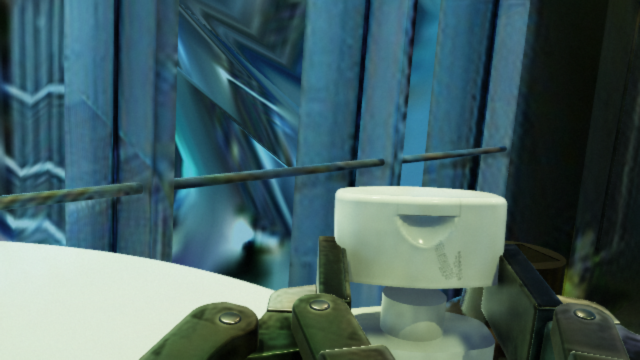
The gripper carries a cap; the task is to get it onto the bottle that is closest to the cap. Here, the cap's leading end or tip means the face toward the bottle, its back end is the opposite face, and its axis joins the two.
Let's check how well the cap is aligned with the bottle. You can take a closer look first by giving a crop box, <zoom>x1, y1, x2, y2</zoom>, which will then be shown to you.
<zoom>290, 80, 570, 360</zoom>
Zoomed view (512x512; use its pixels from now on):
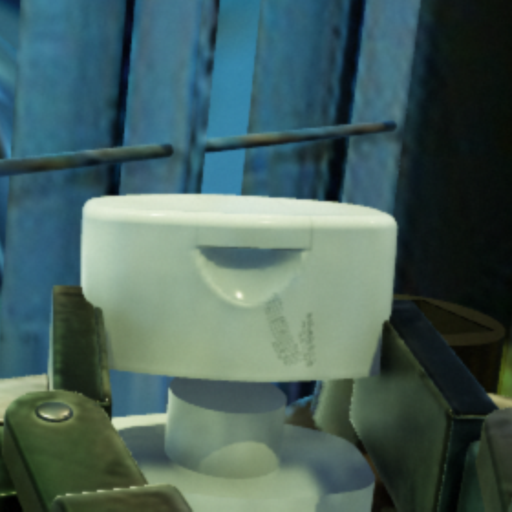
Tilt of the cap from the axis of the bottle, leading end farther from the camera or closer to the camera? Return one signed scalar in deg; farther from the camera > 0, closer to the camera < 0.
-5
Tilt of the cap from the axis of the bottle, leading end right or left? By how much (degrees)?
2° right
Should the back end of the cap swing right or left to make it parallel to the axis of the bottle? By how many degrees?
2° right
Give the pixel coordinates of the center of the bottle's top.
(227,389)
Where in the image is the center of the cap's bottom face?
(229,355)
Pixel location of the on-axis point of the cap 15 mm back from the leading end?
(234,259)
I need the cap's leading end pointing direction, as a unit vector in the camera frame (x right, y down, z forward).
[-0.03, 1.00, 0.09]
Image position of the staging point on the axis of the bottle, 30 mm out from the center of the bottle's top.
(244,200)
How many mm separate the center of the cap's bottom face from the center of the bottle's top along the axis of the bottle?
6 mm
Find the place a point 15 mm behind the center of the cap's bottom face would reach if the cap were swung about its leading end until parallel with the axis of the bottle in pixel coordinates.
(238,261)
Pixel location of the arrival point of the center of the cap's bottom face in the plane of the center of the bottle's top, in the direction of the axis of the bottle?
(226,390)
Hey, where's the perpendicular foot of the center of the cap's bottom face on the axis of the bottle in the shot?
(230,355)
